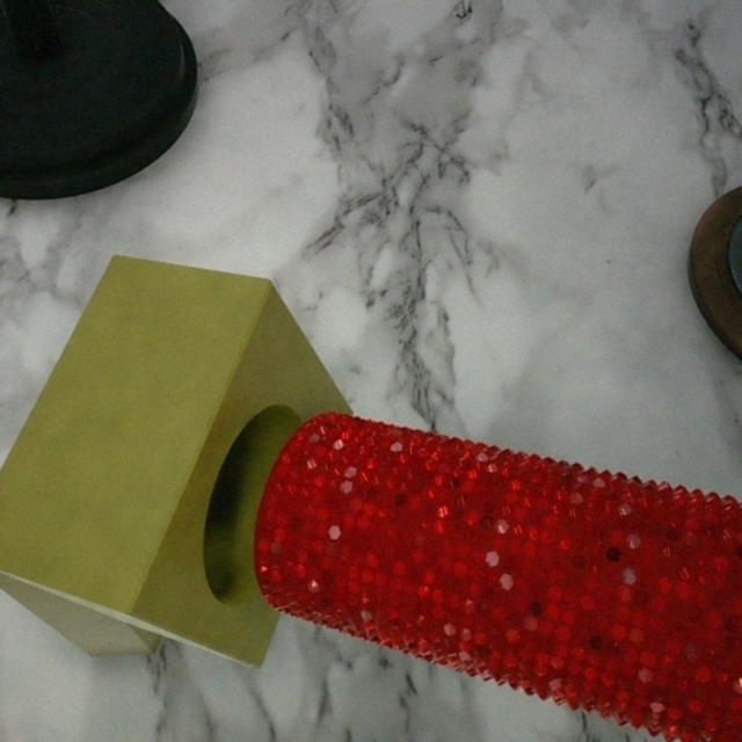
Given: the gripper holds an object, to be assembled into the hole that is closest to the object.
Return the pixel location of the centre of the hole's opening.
(261, 504)
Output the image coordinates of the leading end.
(300, 507)
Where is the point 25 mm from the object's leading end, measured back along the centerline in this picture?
(420, 540)
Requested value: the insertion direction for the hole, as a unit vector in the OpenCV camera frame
[-0.92, -0.18, 0.35]
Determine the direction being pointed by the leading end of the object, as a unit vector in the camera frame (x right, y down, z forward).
[-0.91, -0.18, 0.37]
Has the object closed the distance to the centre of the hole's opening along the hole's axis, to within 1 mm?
No
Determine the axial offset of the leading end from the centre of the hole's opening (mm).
9
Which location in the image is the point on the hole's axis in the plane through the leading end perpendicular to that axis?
(302, 515)
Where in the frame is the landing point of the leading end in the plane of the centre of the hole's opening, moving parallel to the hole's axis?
(259, 496)
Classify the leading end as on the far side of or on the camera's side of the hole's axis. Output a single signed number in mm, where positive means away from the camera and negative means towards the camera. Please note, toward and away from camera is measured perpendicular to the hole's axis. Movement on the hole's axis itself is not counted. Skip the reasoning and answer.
-2
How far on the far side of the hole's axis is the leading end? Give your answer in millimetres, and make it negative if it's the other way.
-2
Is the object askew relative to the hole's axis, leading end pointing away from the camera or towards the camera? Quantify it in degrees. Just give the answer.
1° away
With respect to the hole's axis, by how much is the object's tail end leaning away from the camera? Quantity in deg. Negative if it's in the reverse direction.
-1
